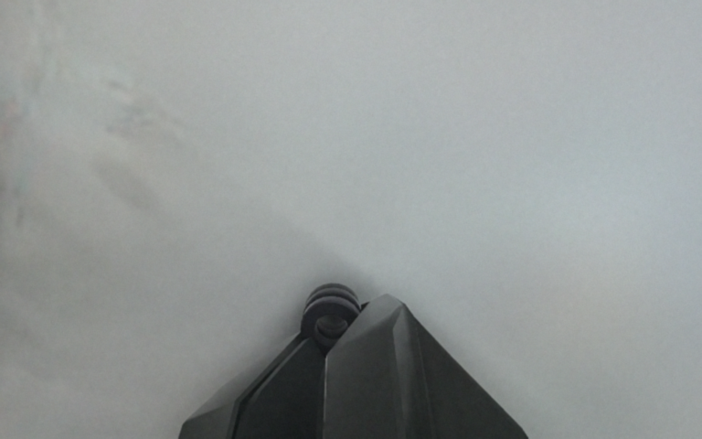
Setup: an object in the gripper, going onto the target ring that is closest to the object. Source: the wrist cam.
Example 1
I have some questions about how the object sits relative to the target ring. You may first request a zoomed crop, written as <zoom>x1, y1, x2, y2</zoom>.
<zoom>280, 260, 400, 380</zoom>
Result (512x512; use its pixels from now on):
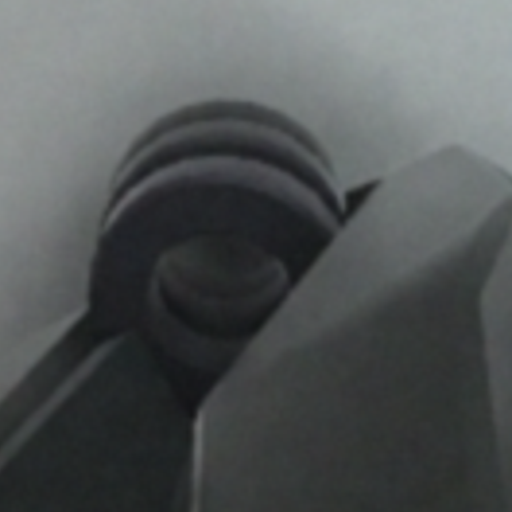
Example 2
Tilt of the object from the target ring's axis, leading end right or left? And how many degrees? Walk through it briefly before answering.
Leading end at (224, 276)
10 mm back along its center line: (194, 405)
If it were straight, that would be at (216, 394)
The difference has a component of 20.9 px left
At about 30.9 px/mm, that's 20.9 / 30.9 = 0.7 mm
Its tail end leans asin(0.7 / 10) = 4° that way, so its leading end points right
=> 4° right
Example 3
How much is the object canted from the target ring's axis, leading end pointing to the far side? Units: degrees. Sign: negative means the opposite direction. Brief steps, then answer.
If it were straight, the object would be seen about 22° from end-on
It's seen about 25° from end-on
Its tail end leans 25 - 22 = 3° to the far side, so its leading end points to the near side
=> -3
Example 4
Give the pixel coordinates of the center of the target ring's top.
(224, 258)
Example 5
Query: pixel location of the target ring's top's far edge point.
(215, 379)
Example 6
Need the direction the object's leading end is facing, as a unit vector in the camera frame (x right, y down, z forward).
[0.07, -0.24, 0.97]
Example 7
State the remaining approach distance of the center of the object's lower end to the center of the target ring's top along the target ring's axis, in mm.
1.7 mm
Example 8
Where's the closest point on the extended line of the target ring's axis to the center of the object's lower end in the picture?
(222, 276)
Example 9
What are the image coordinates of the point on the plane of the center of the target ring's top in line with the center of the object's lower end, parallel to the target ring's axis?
(226, 258)
